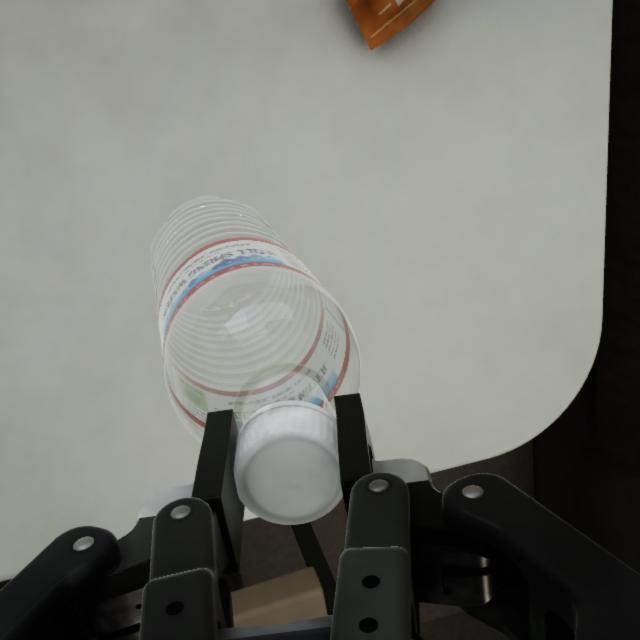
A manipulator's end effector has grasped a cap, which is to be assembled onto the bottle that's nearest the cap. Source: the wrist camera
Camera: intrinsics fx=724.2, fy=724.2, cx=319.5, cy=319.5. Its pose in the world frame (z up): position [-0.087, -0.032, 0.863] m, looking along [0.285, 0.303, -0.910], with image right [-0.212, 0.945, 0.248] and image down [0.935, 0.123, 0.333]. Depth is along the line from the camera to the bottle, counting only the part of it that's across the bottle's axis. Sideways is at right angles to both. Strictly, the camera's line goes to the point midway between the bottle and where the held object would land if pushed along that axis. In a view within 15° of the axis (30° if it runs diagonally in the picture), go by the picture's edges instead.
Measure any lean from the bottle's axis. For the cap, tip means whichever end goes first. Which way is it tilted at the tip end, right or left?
right
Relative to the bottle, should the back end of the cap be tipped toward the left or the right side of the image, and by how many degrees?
Toward the right side, 13 degrees
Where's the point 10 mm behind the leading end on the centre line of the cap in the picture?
[290, 469]
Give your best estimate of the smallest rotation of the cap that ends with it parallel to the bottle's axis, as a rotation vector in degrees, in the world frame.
[-12, -5, 0]
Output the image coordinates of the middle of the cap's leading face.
[291, 447]
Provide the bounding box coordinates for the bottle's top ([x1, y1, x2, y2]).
[233, 364, 335, 459]
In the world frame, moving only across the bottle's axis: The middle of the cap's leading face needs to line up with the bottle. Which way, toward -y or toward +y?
+y
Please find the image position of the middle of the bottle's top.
[285, 413]
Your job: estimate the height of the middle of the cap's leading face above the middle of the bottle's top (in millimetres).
18.3 mm
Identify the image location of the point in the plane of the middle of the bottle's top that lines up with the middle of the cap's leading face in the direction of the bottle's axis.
[277, 415]
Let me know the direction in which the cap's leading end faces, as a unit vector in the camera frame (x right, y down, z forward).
[-0.02, -0.38, 0.92]
